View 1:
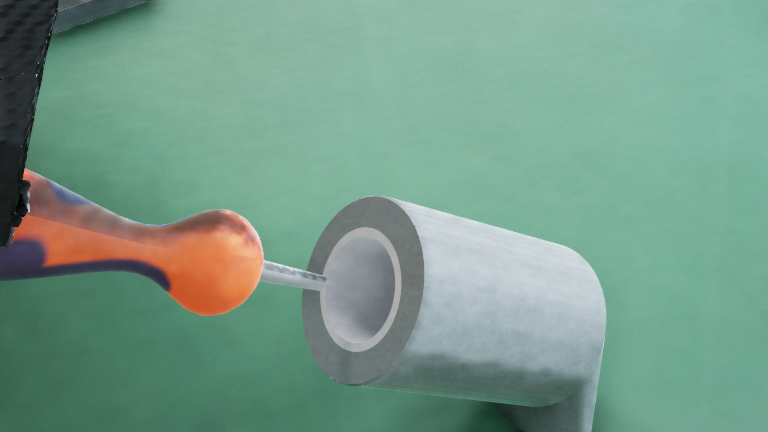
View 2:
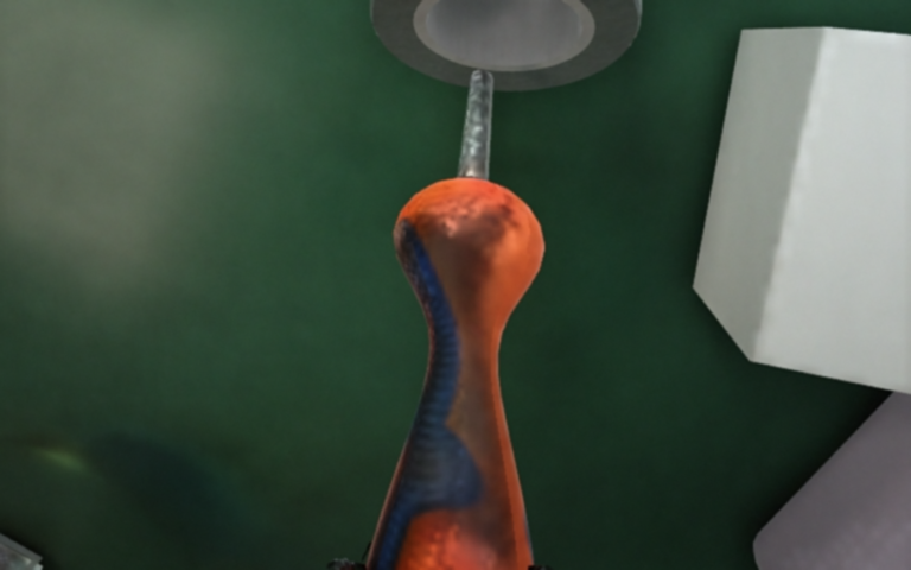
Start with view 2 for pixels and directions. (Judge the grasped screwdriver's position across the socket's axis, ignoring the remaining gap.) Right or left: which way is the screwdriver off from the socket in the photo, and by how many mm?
Left, 2.7 mm

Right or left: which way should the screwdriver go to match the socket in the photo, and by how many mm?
Right, 2.7 mm

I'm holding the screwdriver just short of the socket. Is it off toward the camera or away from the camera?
It's off away from the camera.
